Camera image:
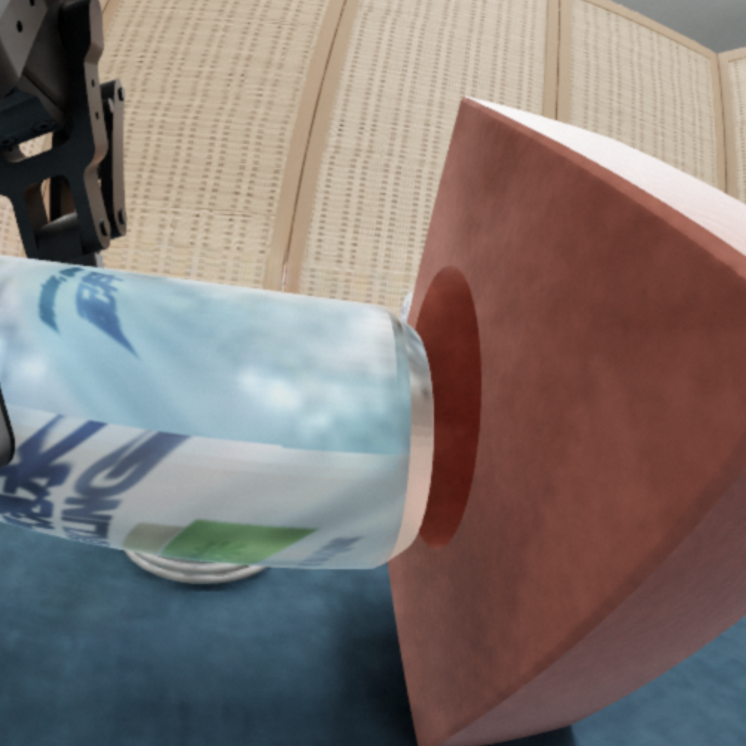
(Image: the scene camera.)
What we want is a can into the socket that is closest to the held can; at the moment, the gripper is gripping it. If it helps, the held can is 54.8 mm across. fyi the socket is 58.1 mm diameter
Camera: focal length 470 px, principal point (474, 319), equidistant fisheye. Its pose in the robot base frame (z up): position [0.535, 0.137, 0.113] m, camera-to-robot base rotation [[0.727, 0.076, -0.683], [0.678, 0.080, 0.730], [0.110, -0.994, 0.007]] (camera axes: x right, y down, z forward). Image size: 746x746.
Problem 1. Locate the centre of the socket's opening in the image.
(431, 406)
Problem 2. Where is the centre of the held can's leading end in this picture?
(398, 438)
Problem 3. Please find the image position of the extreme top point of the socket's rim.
(438, 271)
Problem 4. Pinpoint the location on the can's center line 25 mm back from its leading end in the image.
(280, 429)
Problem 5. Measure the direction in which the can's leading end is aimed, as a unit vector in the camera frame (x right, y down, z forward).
[0.92, 0.12, 0.38]
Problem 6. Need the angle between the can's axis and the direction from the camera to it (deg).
75
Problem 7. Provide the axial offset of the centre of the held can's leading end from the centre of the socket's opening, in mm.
5.7
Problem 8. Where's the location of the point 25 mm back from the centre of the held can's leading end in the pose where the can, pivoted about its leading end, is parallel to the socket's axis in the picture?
(280, 429)
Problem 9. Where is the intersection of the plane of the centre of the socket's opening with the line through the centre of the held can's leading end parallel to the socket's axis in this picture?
(424, 439)
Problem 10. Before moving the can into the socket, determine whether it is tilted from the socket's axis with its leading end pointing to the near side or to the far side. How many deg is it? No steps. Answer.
4 deg to the far side
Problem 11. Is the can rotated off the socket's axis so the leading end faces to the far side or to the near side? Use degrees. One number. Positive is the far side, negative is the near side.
4
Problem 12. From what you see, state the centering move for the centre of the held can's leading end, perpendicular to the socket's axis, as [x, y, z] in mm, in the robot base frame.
[2.9, -1.6, 8.0]
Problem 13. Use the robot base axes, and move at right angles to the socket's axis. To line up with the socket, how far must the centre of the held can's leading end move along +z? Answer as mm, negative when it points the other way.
8.0
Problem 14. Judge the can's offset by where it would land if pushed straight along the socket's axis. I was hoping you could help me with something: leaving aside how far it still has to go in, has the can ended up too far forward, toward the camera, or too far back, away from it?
back
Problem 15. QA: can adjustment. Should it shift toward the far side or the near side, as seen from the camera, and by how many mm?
Near side, 5.1 mm
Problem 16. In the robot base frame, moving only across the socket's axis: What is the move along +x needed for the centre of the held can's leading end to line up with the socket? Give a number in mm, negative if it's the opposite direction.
2.9
